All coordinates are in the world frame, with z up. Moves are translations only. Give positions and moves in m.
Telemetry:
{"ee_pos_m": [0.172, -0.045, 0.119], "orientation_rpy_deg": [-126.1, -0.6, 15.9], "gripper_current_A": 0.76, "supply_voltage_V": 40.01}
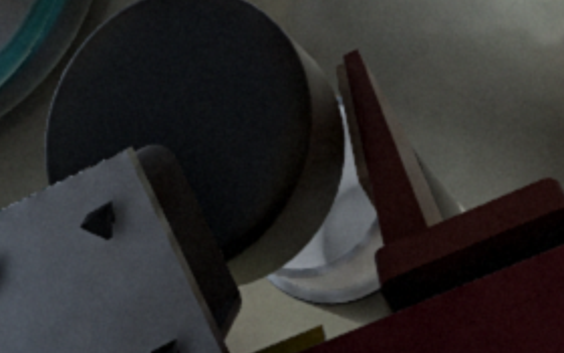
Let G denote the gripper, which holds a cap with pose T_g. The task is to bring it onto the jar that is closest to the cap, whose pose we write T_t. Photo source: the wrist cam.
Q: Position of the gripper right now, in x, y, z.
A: [0.172, -0.045, 0.119]
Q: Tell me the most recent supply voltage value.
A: 40.01 V
